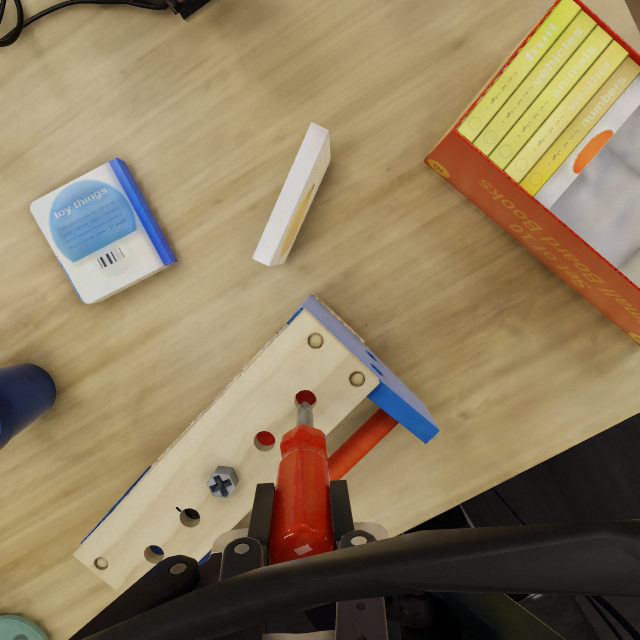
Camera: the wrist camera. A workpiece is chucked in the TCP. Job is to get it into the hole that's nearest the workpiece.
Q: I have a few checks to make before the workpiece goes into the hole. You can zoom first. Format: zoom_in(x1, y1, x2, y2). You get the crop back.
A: zoom_in(270, 360, 370, 460)
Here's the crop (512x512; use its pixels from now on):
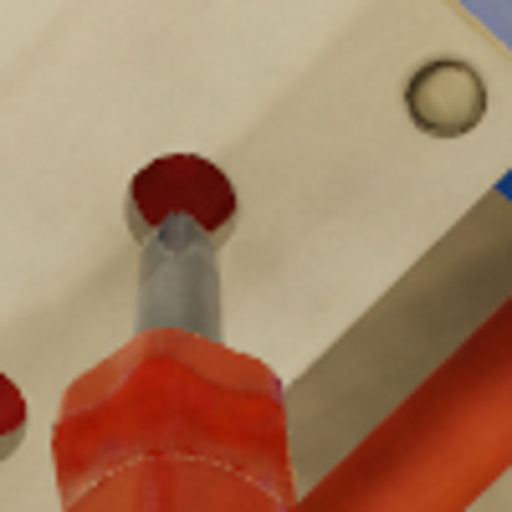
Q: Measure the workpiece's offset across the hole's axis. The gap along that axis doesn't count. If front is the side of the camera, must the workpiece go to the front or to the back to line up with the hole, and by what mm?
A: To the back, 1.1 mm.
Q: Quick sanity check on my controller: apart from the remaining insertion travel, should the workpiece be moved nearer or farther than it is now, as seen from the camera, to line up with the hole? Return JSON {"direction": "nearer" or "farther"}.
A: {"direction": "farther"}
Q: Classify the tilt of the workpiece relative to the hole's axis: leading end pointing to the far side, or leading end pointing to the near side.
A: near side
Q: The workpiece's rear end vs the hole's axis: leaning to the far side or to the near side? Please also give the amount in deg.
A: 3 deg to the far side
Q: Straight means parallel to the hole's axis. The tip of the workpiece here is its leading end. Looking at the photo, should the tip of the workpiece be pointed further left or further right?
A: It should be pointed further right.
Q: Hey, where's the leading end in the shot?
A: (179,226)
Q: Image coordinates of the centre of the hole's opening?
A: (180,209)
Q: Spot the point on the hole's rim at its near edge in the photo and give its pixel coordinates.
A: (192,155)
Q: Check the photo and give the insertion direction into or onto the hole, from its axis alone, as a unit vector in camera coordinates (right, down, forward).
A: [0.04, -0.15, 0.99]
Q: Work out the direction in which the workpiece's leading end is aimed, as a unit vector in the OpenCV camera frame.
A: [-0.03, -0.22, 0.98]
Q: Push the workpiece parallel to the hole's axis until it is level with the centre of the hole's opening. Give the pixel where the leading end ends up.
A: (185,201)
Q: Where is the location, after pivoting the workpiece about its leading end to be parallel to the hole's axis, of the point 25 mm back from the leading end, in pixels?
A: (163,302)
